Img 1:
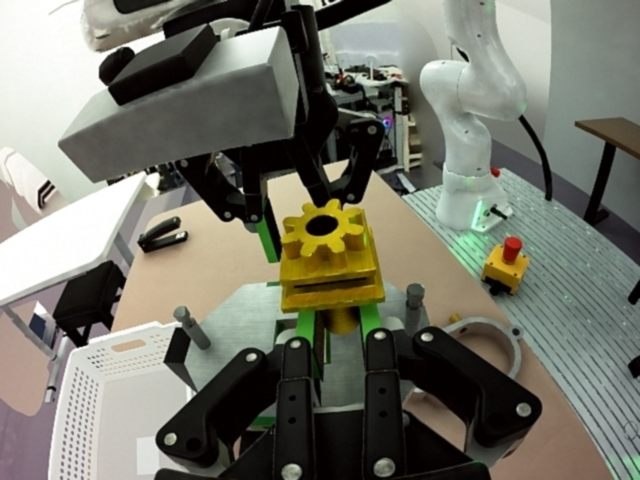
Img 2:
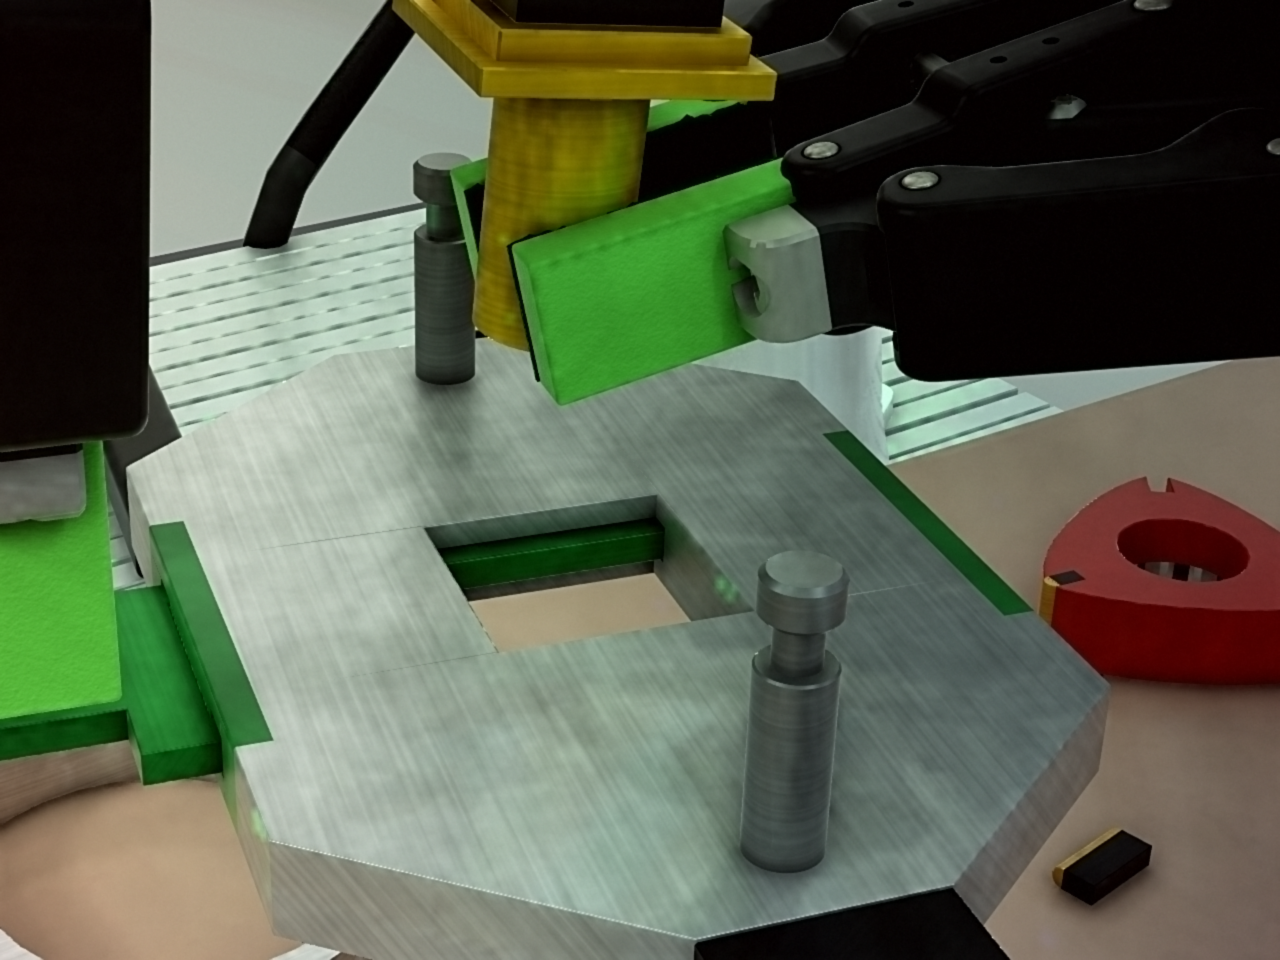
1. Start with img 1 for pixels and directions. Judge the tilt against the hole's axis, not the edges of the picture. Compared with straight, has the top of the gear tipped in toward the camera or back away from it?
It has tipped 5 degrees in toward the camera.
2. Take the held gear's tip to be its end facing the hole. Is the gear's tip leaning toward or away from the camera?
It's leaning away from the camera.
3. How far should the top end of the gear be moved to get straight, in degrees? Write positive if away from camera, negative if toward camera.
+5°
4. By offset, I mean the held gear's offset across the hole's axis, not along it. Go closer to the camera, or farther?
Farther.
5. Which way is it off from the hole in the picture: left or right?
Right
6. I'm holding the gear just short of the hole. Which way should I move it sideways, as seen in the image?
Left.
